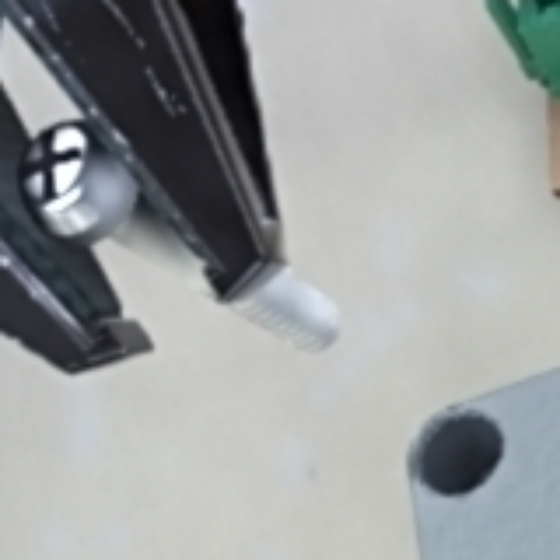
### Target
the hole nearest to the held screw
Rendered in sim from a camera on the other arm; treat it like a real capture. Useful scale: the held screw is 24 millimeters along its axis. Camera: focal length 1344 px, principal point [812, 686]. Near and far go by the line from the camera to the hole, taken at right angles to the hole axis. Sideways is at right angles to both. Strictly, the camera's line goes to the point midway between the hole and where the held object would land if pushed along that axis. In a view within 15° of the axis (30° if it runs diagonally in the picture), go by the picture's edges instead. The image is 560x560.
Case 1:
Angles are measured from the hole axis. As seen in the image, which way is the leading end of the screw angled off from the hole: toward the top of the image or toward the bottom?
top
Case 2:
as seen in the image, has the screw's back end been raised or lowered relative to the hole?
it's been lowered.
